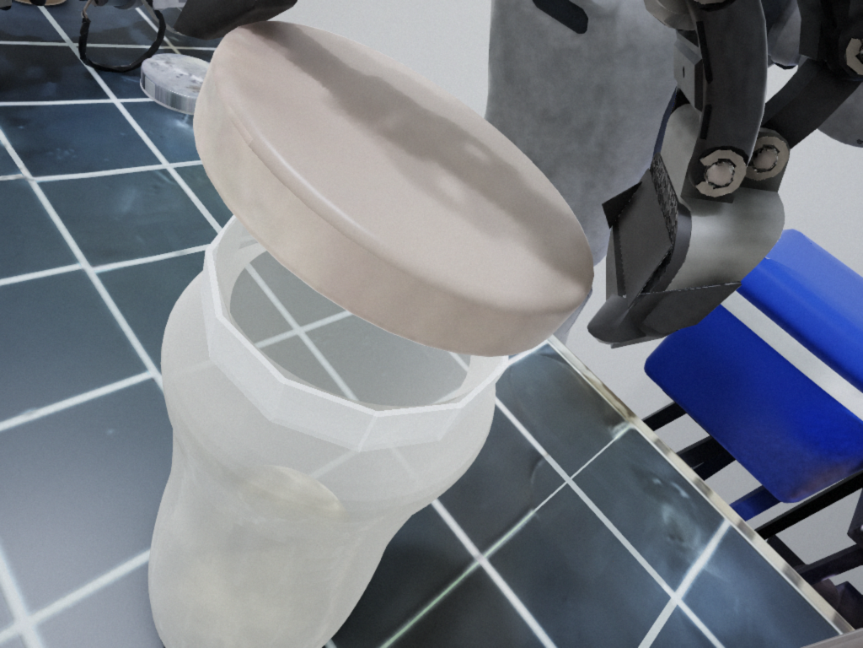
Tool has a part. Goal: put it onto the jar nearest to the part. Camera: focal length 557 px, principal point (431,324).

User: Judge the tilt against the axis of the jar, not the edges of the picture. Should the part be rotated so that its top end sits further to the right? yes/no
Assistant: no

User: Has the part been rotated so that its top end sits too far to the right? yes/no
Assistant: yes

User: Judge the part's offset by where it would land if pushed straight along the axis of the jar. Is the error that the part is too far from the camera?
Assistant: Yes

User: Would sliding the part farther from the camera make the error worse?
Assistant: Yes

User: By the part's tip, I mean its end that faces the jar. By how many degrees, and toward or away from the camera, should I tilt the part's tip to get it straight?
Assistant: 5 degrees, away from the camera.

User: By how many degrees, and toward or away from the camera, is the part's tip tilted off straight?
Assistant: 5 degrees, toward the camera.
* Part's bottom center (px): (398,203)
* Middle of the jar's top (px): (372,284)
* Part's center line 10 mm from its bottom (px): (417,173)
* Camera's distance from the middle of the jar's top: 14.1 cm
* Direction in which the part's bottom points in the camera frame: [-0.52, 0.64, 0.56]
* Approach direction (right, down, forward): [-0.35, 0.66, 0.66]
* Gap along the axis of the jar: 10.2 mm
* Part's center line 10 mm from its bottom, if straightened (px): (410,172)
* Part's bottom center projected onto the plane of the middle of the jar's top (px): (387,232)
